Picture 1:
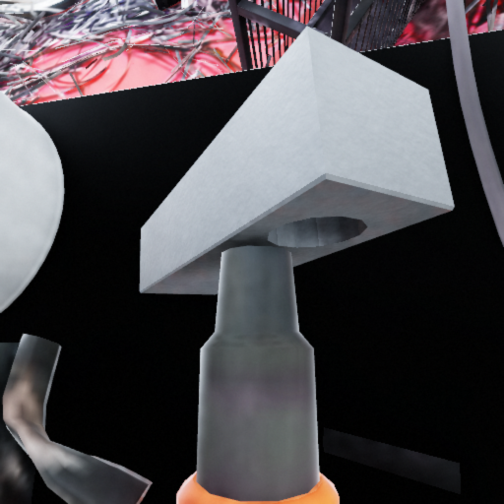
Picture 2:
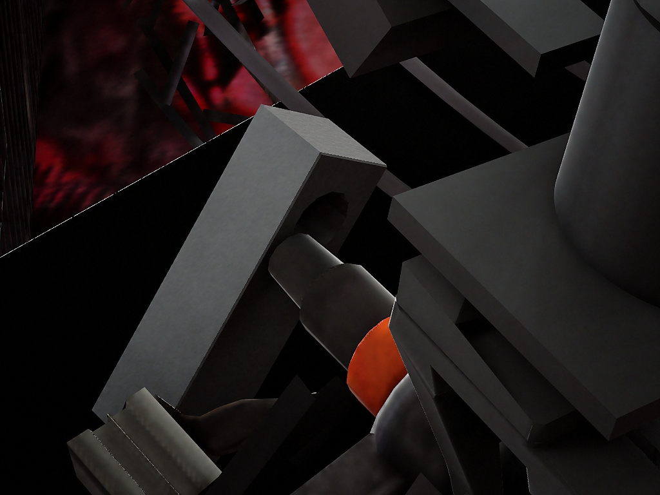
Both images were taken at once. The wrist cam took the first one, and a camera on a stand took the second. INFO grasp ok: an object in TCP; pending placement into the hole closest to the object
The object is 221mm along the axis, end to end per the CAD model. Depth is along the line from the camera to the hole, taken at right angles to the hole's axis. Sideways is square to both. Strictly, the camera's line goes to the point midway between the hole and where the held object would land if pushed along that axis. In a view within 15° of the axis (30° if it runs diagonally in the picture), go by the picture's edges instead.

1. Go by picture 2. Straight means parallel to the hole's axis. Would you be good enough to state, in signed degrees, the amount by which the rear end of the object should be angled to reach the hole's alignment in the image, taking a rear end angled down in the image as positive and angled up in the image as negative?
-2.9°

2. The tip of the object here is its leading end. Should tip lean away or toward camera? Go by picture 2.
toward

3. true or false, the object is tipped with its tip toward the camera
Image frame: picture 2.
false

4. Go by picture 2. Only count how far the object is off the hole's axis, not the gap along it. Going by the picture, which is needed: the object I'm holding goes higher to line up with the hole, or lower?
higher

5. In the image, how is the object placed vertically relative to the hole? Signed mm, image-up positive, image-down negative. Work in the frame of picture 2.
-11.3 mm

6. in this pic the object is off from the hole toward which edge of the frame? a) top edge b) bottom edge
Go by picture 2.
b

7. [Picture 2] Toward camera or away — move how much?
4.5 mm away from the camera.
